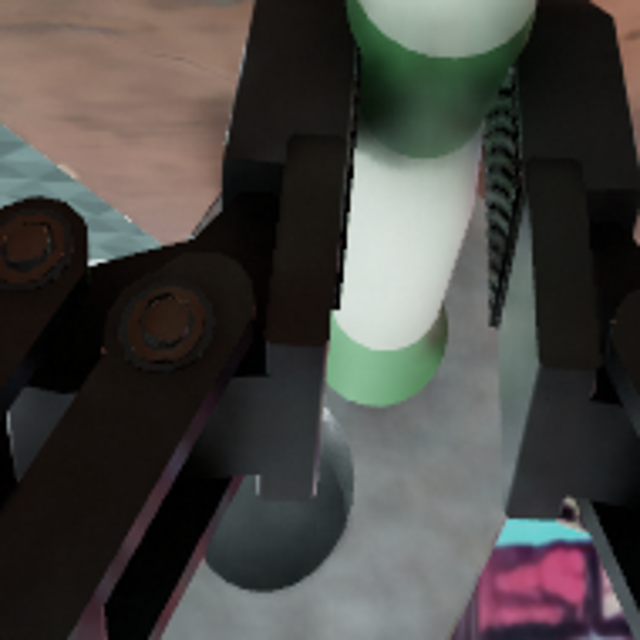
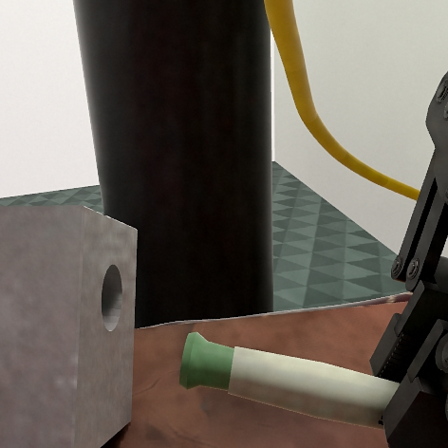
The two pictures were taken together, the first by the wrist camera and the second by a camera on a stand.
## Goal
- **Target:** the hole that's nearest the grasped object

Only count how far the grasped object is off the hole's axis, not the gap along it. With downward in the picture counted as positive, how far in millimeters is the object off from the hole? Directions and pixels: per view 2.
+15.1 mm

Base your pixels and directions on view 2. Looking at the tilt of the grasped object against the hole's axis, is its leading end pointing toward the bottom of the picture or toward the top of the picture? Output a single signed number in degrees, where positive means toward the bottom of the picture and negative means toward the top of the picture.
-8

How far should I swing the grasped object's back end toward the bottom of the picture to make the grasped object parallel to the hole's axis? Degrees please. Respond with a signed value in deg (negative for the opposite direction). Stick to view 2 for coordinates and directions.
-8

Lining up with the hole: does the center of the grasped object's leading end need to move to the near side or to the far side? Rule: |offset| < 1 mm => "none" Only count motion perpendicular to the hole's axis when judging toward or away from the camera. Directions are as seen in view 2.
Far side

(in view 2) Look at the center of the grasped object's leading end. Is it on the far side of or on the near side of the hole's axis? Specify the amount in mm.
Near side, 2.1 mm

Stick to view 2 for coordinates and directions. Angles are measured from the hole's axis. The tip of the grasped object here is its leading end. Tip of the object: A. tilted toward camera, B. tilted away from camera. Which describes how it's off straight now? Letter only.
A

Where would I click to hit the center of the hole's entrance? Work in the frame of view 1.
(270, 486)

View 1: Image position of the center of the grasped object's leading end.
(377, 334)

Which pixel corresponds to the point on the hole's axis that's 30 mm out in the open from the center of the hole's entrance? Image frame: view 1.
(266, 440)

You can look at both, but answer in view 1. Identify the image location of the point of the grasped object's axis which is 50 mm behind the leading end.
(422, 94)

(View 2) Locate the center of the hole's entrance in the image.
(112, 297)

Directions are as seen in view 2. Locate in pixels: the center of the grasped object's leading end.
(184, 358)

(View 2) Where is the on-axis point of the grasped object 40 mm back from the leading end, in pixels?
(351, 397)

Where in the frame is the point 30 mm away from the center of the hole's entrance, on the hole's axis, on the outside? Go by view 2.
(219, 302)

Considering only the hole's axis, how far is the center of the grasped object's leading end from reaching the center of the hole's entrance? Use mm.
21.7 mm

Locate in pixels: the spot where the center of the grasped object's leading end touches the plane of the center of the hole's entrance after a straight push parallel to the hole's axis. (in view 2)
(106, 351)

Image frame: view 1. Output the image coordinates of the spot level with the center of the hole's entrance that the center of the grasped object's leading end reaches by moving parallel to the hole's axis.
(369, 376)
